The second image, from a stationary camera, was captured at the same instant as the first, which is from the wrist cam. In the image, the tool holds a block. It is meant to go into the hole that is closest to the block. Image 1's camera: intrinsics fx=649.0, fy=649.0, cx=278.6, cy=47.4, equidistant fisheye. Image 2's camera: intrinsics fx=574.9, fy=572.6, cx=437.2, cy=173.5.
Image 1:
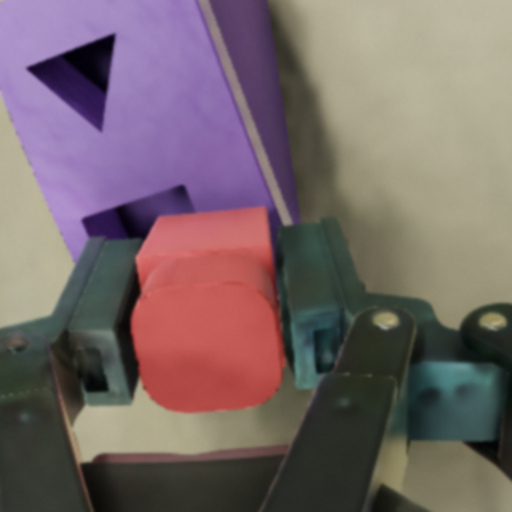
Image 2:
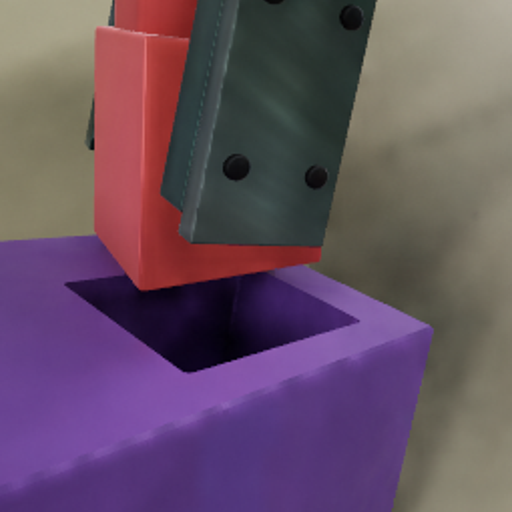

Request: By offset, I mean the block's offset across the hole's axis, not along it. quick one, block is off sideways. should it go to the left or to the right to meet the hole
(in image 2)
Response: to the right
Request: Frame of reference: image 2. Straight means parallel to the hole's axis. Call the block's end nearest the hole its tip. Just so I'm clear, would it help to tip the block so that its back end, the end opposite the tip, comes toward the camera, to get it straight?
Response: No
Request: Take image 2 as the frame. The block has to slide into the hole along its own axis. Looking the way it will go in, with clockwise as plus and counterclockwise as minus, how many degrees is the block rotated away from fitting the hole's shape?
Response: +14°
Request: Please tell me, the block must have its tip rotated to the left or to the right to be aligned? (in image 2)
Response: To the left.
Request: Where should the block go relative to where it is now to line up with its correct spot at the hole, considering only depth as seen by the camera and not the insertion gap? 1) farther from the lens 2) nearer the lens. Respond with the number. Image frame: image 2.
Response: 2
